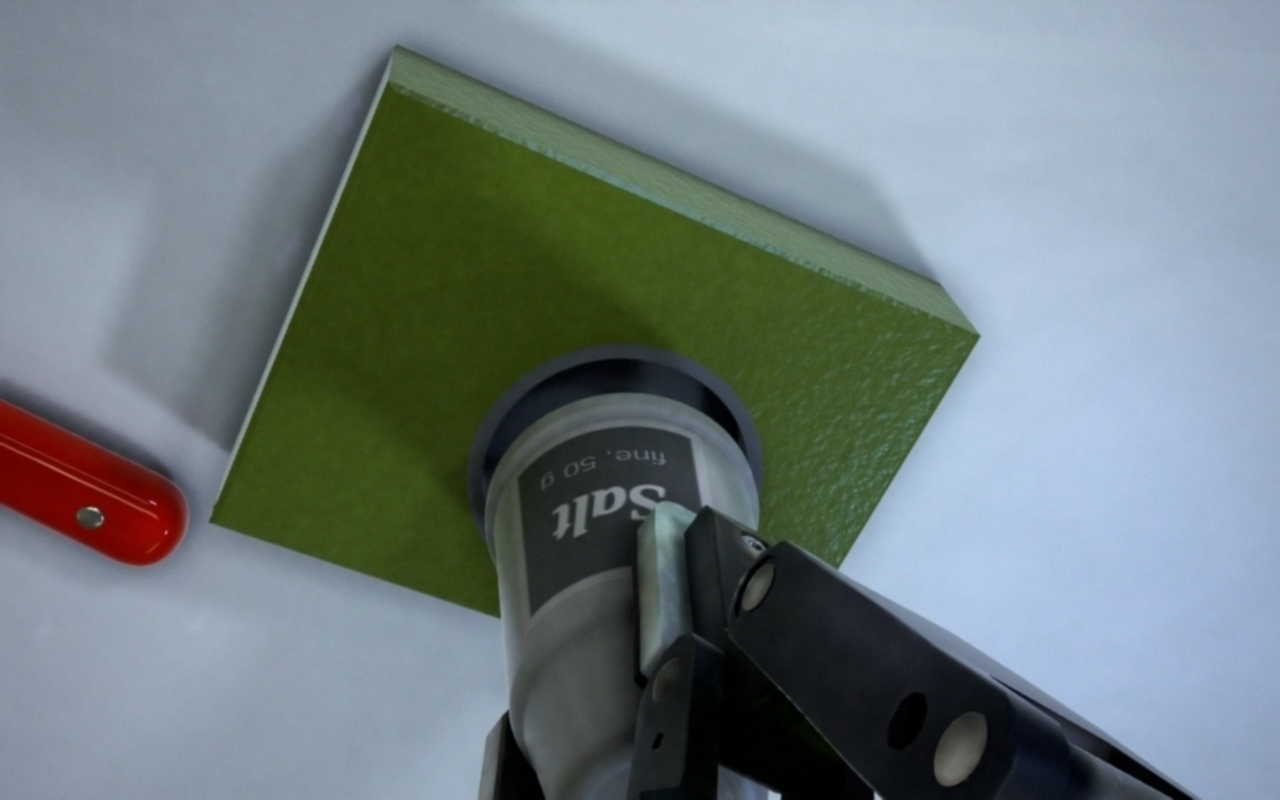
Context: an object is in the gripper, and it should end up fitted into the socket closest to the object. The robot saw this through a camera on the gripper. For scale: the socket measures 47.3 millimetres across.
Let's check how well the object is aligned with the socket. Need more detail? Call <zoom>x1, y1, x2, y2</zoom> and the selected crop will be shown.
<zoom>430, 260, 890, 720</zoom>
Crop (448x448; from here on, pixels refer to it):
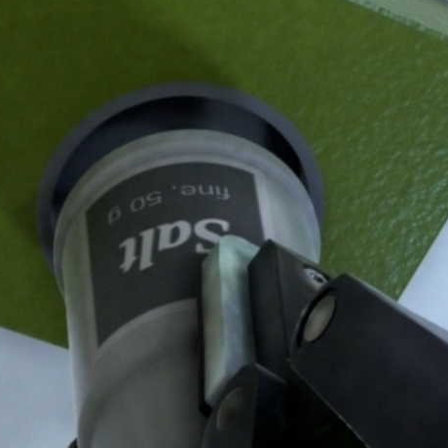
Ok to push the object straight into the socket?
No. Swing the object's back end 2° toward the viewer, pivoting on its leading end. Move the object 1.0 mm away from the viewer. Then push it straight in.
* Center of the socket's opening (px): (181, 214)
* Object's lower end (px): (186, 241)
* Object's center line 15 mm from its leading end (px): (192, 291)
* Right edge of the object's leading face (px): (315, 220)
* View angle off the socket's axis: 30°
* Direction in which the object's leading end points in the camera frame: [-0.09, -0.48, 0.87]
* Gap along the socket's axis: 11.4 mm
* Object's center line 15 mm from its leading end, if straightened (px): (194, 288)
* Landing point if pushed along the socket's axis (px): (180, 209)
